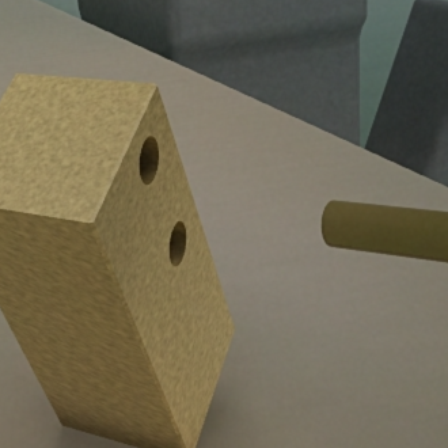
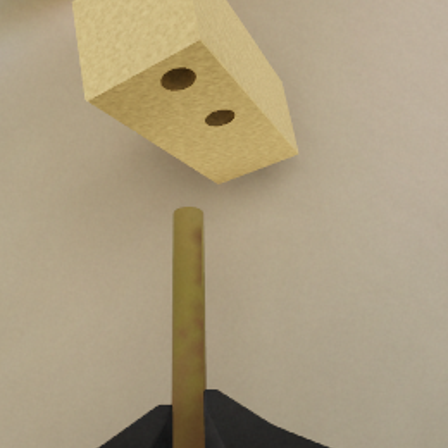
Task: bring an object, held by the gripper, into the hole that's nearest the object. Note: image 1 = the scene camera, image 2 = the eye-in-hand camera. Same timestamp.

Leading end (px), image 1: (330,223)
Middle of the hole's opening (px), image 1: (149,160)
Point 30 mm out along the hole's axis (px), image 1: (337,182)
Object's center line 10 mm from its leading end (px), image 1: (399,231)
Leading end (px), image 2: (188,212)
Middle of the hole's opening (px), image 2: (178,79)
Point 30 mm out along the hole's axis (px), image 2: (201,203)
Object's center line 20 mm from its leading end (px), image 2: (188,299)
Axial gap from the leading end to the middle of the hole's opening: 29.7 mm
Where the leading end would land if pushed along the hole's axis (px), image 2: (167,95)
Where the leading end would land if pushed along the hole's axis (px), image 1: (144,197)

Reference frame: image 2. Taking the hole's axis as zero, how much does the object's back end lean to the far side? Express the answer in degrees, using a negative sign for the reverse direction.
-6

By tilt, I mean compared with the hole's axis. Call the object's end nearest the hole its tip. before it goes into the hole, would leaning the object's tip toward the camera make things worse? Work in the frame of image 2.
no

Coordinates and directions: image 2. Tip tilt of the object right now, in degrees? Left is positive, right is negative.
-9°

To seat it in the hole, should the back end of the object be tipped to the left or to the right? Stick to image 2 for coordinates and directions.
right

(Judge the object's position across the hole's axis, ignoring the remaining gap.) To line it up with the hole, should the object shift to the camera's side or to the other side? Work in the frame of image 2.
the camera's side

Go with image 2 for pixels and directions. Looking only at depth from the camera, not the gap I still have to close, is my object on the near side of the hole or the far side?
It's on the far side.

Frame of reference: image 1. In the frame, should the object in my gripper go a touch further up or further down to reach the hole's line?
up

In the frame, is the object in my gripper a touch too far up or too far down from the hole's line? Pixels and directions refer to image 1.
down

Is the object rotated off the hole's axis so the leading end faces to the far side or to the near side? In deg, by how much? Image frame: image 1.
Far side, 11°
